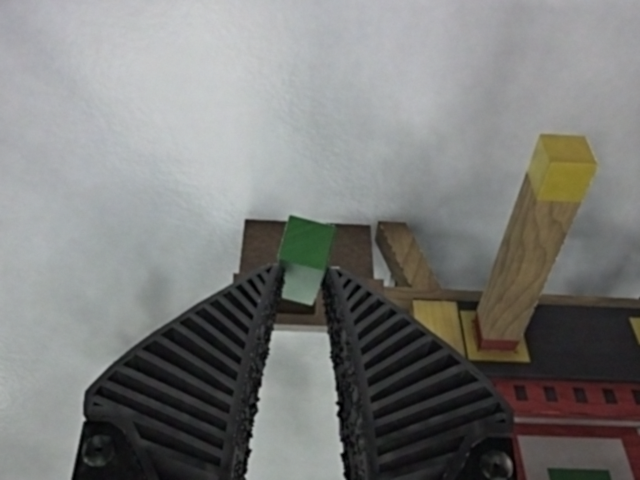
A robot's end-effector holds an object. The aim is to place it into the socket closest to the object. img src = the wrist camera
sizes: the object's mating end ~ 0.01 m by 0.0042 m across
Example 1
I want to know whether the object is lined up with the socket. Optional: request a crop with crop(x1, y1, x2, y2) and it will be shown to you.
crop(250, 260, 350, 360)
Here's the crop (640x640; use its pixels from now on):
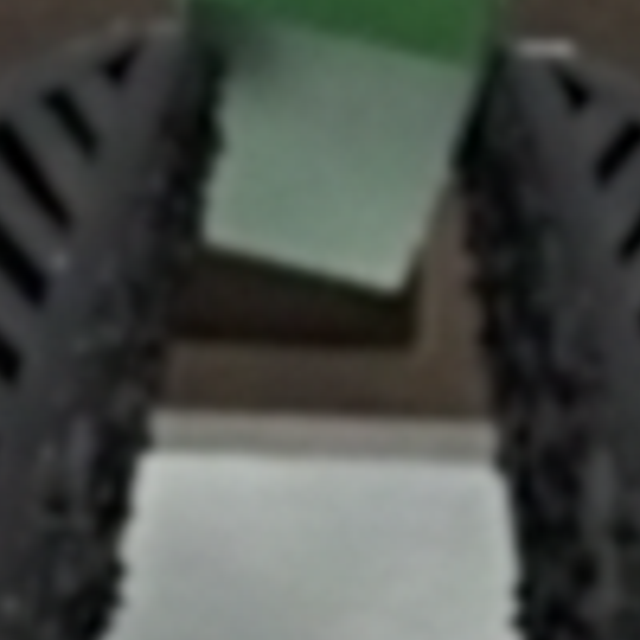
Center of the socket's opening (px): x=296, y=275
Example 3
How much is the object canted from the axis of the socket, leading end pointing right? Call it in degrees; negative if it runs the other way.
0
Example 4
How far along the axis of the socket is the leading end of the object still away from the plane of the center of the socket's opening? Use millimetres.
Unclear from nearly end-on: probably 28 to 53 mm. A look from the side would help.
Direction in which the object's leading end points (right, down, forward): [-0.05, 0.22, 0.97]
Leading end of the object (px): x=308, y=236
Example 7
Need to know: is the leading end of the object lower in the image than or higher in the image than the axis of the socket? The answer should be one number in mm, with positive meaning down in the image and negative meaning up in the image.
2.3
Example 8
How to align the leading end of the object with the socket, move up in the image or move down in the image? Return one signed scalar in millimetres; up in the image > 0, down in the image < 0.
2.3
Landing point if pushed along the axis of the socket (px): x=293, y=316
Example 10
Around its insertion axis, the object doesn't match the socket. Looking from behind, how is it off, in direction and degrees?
Clockwise by 12°
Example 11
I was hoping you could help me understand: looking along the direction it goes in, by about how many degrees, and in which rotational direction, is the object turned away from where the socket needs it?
12° clockwise
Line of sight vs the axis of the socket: 8 degrees
